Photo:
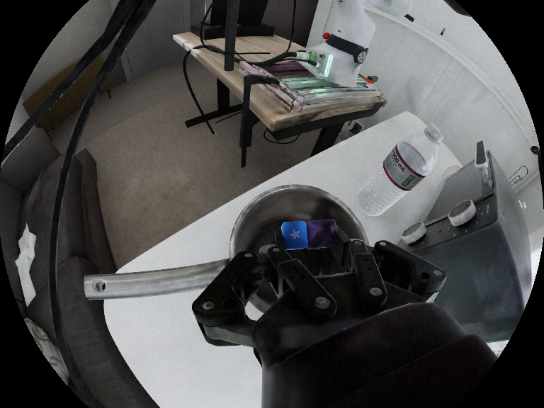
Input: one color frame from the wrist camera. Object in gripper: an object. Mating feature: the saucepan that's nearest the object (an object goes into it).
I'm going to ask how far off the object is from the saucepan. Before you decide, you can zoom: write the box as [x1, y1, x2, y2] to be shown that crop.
[150, 148, 410, 408]
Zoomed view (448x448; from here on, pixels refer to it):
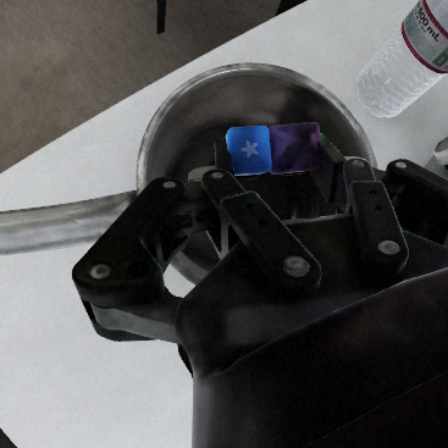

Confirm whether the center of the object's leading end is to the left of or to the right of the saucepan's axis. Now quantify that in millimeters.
Left, 6 mm

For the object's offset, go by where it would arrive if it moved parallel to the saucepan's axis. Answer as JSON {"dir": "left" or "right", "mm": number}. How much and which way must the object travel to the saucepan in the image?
{"dir": "right", "mm": 6}

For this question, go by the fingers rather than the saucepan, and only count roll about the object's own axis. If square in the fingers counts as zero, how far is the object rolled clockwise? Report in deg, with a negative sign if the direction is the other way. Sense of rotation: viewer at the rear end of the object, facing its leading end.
-1

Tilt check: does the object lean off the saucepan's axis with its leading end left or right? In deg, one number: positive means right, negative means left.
8

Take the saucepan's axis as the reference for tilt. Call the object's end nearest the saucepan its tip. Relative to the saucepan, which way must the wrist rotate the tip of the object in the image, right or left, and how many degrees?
Left, 8 degrees

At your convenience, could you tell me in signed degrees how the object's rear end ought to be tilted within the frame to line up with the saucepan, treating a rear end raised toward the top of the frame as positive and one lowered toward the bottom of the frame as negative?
+11°

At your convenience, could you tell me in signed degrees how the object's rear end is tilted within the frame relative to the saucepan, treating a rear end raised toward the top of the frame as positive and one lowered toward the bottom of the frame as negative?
-11°

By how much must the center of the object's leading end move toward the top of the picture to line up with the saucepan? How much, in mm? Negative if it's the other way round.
-8

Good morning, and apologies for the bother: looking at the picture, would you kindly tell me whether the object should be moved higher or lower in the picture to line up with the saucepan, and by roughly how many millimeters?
Lower, by 8 mm

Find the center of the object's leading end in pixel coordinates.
(265, 154)

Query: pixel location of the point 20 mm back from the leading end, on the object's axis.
(272, 149)

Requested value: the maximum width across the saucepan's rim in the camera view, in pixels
238 px

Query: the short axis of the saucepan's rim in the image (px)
222 px

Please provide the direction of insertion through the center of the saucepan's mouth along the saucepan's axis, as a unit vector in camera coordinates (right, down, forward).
[-0.14, 0.48, 0.87]

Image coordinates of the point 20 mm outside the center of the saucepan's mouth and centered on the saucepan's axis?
(283, 162)

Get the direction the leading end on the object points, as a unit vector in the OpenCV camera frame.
[0.00, 0.30, 0.95]

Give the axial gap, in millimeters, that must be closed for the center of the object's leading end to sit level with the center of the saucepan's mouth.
8 mm

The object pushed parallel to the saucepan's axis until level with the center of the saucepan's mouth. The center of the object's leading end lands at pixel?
(261, 159)

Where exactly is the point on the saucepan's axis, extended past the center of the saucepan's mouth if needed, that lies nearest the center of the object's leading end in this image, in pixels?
(276, 169)
